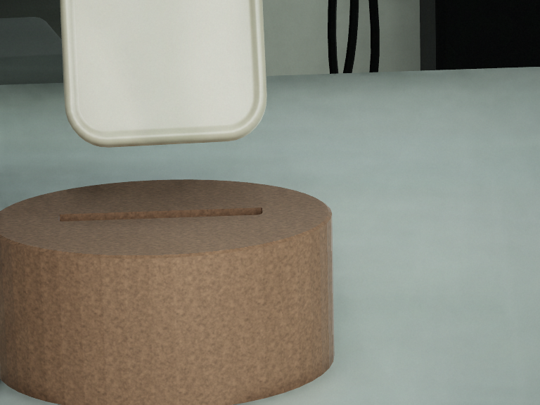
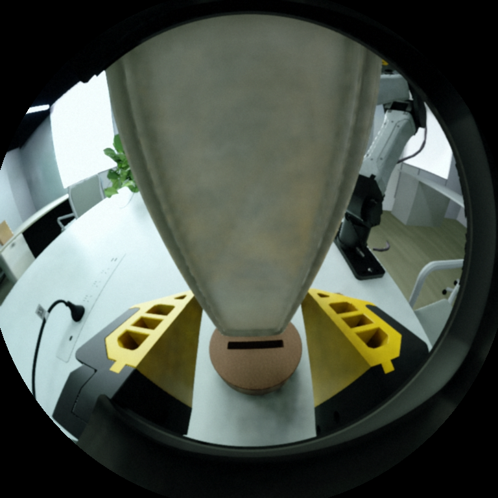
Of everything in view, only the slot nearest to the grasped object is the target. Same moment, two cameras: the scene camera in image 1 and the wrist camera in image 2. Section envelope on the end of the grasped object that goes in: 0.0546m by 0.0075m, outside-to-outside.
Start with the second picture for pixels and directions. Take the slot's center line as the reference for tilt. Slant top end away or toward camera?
away
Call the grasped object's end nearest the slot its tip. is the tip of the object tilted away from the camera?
yes
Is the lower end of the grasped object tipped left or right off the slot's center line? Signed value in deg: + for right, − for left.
-0.6
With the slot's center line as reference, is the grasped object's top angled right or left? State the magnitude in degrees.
right, 0.6°
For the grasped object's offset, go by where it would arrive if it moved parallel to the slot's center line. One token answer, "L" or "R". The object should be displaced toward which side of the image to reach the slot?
R
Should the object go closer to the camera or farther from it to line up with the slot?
Closer
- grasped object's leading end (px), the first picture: [167, 144]
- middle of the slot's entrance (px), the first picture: [160, 214]
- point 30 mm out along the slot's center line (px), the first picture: [156, 106]
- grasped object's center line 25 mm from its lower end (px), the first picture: [163, 51]
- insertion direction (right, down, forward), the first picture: [0.02, 0.98, 0.22]
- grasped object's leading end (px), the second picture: [252, 332]
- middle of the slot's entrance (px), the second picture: [255, 345]
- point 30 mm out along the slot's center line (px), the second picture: [255, 331]
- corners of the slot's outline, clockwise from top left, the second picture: [227, 341], [283, 339], [284, 347], [227, 349]
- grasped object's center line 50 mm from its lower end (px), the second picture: [251, 315]
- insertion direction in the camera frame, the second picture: [0.04, 0.81, 0.59]
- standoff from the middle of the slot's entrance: 20.2 mm
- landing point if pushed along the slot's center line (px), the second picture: [252, 341]
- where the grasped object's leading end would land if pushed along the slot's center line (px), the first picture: [169, 217]
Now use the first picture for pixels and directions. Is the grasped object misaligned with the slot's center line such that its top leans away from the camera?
yes
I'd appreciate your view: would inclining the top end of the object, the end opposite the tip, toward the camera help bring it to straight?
Yes
